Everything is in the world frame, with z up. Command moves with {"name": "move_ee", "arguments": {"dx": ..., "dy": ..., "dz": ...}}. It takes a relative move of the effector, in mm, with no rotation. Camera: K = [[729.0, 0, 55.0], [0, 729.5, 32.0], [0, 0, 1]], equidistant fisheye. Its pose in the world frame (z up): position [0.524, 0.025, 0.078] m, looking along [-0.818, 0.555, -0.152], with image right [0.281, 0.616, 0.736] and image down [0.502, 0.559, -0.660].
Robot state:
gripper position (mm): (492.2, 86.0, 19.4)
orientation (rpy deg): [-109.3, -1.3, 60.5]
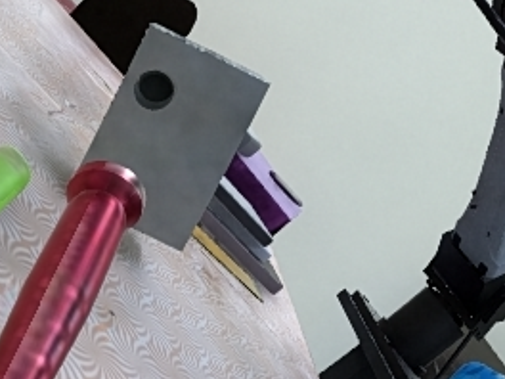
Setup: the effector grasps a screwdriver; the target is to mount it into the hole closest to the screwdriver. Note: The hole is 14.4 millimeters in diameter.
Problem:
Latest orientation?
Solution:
[-109.3, -1.3, 60.5]
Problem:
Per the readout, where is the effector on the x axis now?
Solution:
492.2
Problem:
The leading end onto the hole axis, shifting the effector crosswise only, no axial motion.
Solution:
{"name": "move_ee", "arguments": {"dx": -0.8, "dy": -0.9, "dz": 2.5}}
